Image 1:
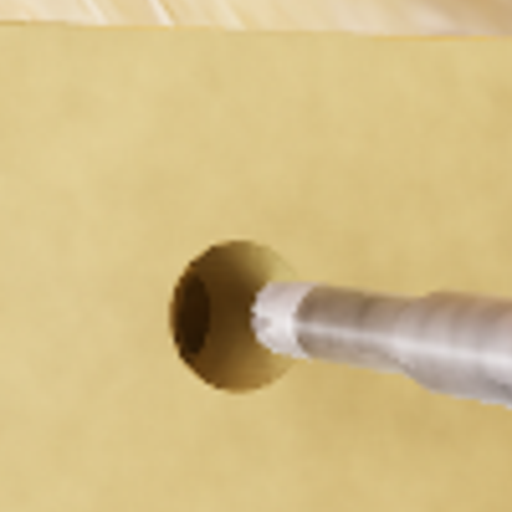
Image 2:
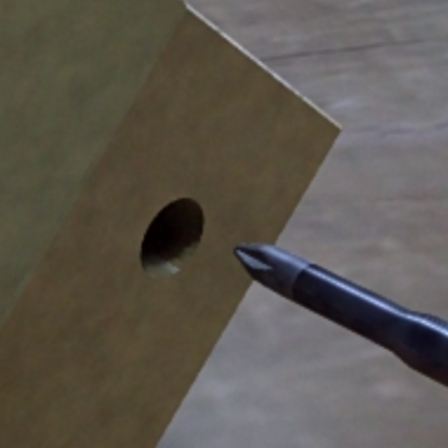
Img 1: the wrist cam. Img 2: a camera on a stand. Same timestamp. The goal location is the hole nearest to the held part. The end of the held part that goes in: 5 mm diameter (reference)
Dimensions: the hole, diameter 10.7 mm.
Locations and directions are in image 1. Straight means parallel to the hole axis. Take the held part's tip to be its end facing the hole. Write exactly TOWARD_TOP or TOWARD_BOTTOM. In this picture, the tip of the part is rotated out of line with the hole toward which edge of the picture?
TOWARD_TOP

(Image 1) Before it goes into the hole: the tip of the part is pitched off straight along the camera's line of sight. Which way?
Away from the lens

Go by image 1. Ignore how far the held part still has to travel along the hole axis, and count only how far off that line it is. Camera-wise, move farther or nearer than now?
Farther
